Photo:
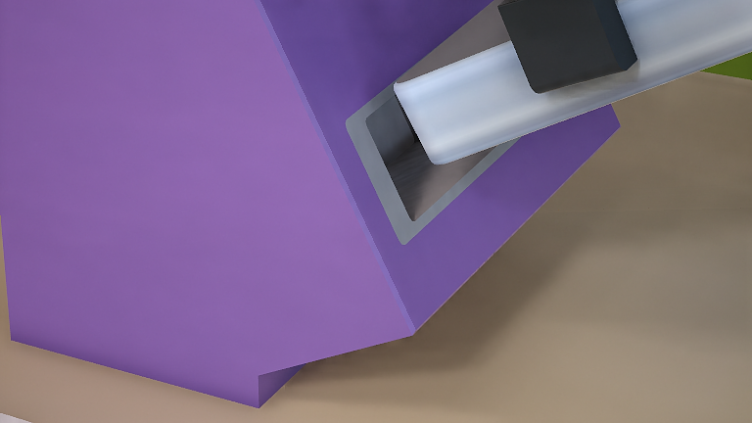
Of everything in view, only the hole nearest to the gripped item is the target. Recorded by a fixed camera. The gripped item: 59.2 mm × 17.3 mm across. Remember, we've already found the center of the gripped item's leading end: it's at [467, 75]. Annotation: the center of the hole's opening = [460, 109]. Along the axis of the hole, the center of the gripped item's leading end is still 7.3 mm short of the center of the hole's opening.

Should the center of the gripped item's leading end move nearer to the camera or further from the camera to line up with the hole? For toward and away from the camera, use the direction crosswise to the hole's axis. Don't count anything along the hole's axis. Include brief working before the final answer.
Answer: Leading end at [467, 75], hole at [460, 109]
Gap along the axis ≈ 7.3 mm
Pushed straight in, it lands at [437, 85]
Its miss has a component of 13.9 px nearer to the camera
Scale that way ≈ 2.69 px/mm
Offset = 13.9 / 2.69 = 5.2 mm
Answer: Further
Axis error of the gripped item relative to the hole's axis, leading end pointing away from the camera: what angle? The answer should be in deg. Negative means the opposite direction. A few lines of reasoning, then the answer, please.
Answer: If it were straight, the gripped item would be seen about 58° from end-on
It's seen about 57° from end-on
Its tail end leans 58 - 57 = 1° nearer to the camera, so its leading end points further from the camera
Answer: 1
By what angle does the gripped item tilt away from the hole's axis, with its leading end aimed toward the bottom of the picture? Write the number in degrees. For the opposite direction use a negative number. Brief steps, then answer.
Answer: Leading end at [467, 75]
30 mm back along its center line: [591, 27]
If it were straight, that would be at [595, 33]
The difference has a component of 7.2 px toward the top of the picture
At about 5.27 px/mm, that's 7.2 / 5.27 = 1.4 mm
Its tail end leans asin(1.4 / 30) = 3° that way, so its leading end points toward the bottom of the picture
Answer: 3
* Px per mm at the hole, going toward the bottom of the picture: 5.0
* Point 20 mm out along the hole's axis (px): [542, 83]
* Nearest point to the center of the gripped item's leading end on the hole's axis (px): [489, 100]
